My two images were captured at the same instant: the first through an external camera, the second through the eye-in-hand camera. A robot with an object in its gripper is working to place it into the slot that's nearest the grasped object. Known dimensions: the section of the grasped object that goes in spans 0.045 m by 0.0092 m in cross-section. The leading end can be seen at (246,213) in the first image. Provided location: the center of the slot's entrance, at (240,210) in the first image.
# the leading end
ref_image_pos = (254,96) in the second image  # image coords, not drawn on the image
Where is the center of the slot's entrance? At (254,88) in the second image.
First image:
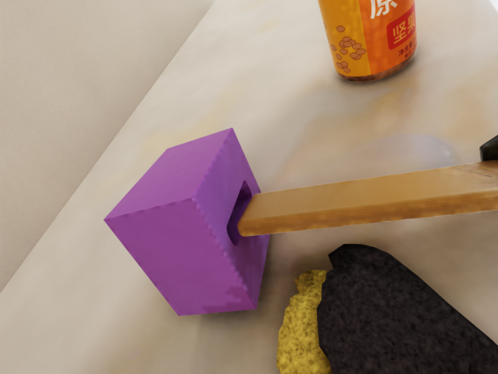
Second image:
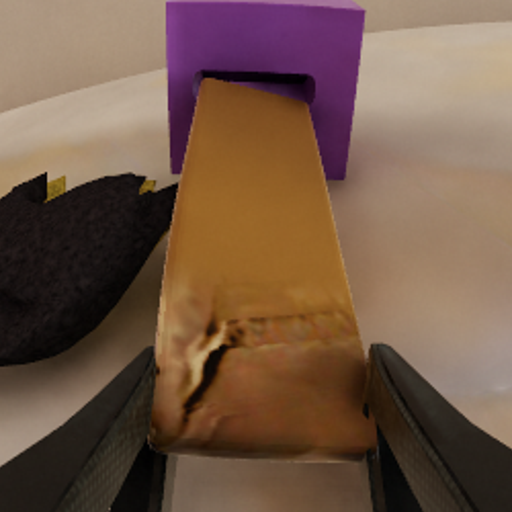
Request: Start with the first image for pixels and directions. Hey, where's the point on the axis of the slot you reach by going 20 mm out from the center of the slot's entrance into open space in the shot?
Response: (273,203)

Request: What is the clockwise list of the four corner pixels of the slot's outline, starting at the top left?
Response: (244,177), (252,195), (236,250), (225,230)

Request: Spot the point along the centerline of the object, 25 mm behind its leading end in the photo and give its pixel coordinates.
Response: (288,208)

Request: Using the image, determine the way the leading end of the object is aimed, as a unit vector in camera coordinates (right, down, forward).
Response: [-0.95, 0.14, 0.27]

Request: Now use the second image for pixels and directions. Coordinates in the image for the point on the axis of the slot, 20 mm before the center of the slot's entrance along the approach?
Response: (253,103)

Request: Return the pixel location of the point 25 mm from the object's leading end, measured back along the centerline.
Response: (255,125)

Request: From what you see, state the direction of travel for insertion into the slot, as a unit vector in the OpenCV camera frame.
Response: [-0.02, -0.57, 0.82]

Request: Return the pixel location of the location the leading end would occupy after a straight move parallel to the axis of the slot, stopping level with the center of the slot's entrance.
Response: (254,94)

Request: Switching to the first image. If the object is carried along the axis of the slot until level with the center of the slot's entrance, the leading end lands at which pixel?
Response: (242,214)

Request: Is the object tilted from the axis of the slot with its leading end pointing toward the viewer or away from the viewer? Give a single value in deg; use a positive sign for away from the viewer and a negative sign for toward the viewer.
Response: -5

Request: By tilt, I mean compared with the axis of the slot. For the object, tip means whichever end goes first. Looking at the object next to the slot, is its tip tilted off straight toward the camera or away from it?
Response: Its tip is tilted off toward the camera.

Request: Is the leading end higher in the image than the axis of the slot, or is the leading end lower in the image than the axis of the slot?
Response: lower

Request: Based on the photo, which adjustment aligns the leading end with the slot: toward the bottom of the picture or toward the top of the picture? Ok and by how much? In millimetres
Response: 2.4 mm up

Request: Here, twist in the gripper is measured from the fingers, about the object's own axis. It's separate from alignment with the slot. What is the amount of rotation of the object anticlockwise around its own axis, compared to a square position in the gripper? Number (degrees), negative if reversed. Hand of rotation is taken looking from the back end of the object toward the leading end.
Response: -17

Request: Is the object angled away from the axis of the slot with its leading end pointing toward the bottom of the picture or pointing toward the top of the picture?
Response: up

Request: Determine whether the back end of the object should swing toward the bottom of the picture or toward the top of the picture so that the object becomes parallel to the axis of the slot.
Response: up

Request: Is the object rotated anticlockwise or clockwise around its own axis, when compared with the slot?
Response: clockwise

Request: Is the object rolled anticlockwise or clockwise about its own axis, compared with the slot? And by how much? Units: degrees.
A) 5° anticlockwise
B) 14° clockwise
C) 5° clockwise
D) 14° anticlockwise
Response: B
